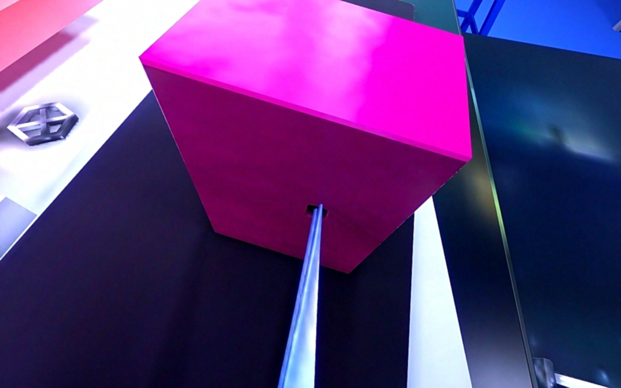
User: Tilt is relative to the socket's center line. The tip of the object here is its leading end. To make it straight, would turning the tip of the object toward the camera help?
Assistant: No
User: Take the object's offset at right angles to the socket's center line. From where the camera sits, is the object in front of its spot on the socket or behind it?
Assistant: in front
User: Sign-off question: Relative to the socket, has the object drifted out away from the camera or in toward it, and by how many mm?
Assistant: In toward the camera, 5.5 mm
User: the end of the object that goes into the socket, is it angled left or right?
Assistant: left
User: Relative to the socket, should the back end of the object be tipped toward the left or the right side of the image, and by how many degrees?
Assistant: Toward the left side, 8 degrees
